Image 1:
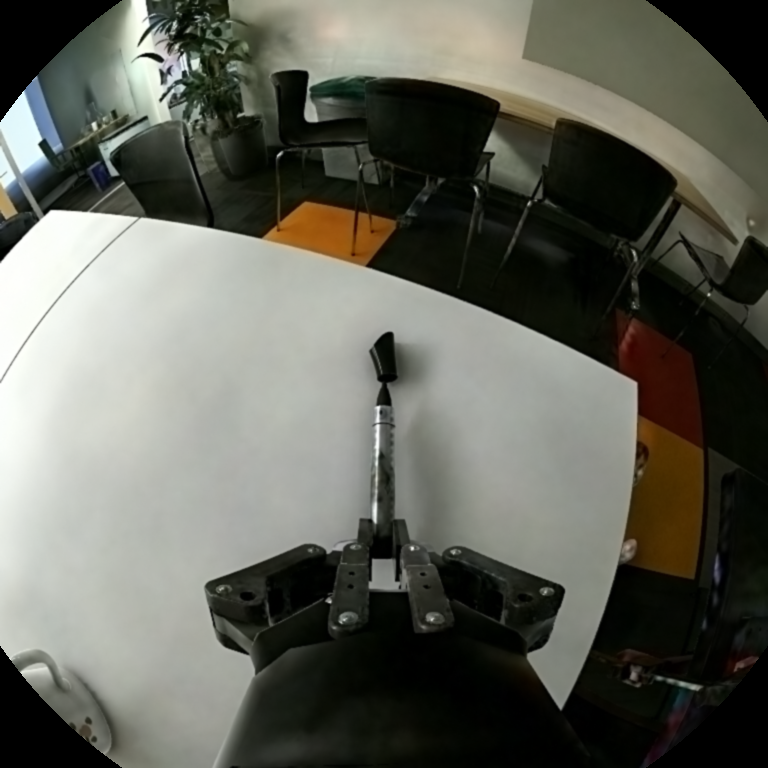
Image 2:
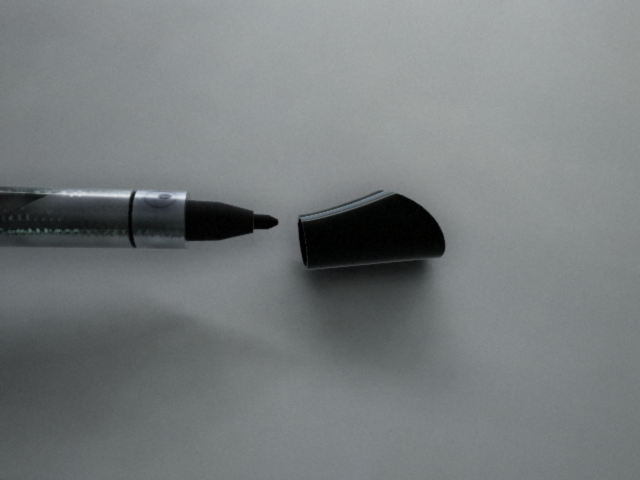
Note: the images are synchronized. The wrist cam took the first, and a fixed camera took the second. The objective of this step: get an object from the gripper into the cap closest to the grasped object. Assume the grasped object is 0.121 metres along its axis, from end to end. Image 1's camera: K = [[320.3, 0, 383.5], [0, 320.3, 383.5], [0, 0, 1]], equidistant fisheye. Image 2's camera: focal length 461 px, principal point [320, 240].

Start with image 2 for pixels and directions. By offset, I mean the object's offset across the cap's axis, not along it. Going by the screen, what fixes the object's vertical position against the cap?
Bring it lower
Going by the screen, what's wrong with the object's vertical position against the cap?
It's high
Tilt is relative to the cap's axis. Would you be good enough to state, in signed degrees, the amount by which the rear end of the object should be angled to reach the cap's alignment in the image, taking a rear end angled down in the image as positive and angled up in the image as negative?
+8°
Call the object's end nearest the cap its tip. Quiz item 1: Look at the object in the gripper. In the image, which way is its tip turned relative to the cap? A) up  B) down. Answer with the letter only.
B
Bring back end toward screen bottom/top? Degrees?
Toward screen bottom, 8°
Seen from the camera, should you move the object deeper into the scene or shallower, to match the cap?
Deeper
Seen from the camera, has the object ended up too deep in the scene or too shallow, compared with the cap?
Too shallow
